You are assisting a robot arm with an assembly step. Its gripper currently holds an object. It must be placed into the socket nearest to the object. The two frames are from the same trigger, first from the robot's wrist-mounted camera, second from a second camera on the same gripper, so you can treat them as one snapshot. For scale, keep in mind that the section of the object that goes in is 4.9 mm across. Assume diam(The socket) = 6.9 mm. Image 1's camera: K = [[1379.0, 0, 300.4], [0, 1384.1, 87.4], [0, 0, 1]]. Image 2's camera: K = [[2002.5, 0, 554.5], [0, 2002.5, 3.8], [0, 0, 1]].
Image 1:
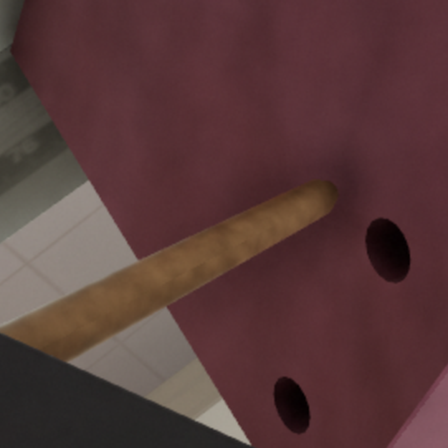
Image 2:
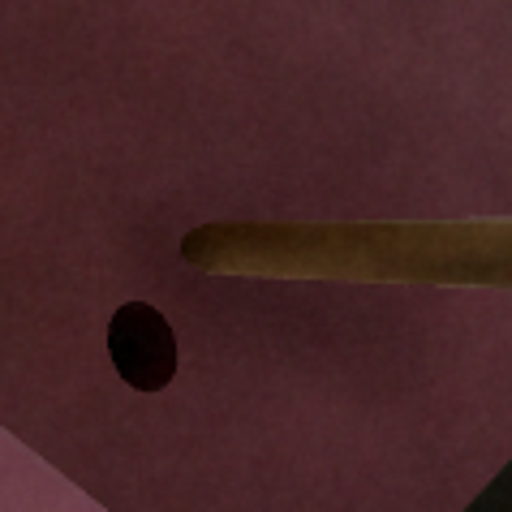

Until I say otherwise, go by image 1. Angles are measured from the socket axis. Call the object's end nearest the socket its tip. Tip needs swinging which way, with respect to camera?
Toward the camera.
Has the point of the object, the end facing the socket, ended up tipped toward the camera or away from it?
Away from it
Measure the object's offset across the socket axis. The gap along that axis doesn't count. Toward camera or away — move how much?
4.5 mm toward the camera.
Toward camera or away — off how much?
4.5 mm away from the camera.
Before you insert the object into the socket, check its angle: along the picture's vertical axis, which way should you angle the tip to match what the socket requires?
Down
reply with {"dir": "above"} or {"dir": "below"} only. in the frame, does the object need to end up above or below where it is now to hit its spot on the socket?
{"dir": "below"}
